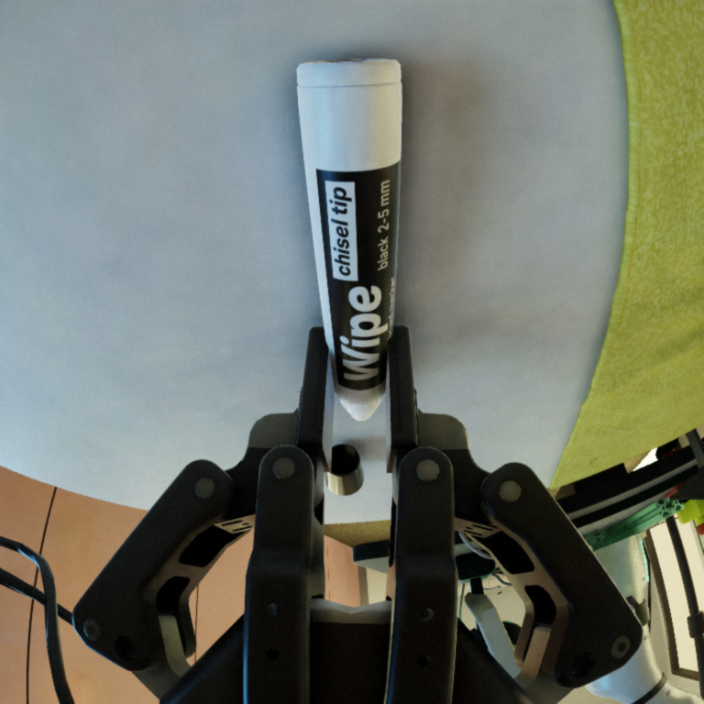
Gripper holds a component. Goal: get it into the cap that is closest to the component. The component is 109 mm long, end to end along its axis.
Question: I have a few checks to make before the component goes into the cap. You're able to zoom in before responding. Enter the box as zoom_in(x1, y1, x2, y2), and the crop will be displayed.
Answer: zoom_in(270, 320, 450, 500)
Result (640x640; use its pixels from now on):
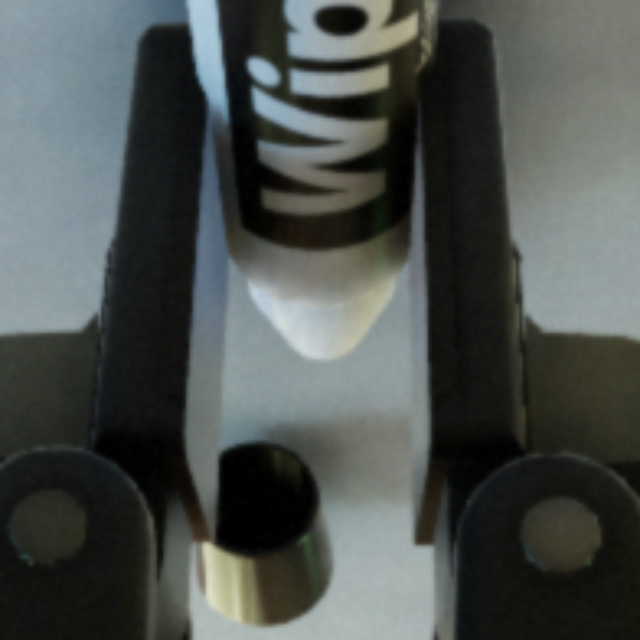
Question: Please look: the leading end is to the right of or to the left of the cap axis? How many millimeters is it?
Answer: right, 9 mm
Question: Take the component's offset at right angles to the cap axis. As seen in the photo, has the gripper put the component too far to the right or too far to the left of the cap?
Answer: It has put it too far to the right.
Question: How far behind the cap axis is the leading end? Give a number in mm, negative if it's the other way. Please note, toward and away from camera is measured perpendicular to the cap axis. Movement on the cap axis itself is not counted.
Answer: 1
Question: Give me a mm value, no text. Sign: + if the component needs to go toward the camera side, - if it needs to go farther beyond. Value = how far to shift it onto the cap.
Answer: 1
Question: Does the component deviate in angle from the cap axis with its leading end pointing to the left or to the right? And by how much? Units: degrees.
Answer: 0°
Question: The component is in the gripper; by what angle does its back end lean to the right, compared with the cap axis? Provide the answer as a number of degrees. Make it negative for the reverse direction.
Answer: 0
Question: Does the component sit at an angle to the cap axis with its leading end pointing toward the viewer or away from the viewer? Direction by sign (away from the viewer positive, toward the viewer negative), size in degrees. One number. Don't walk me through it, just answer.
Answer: 0
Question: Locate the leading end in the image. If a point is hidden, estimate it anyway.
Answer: (323, 326)
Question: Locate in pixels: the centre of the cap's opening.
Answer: (255, 497)
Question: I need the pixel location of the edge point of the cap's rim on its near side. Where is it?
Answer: (258, 550)
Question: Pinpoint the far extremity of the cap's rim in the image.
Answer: (252, 446)
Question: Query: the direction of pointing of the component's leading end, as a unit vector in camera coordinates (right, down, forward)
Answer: [0.04, 0.66, 0.75]
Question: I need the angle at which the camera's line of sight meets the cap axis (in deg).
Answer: 25°
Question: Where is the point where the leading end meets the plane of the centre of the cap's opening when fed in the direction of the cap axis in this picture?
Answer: (326, 483)
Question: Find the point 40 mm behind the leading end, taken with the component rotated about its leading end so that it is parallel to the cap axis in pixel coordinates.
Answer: (318, 48)
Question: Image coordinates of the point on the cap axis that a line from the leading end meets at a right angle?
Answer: (236, 343)
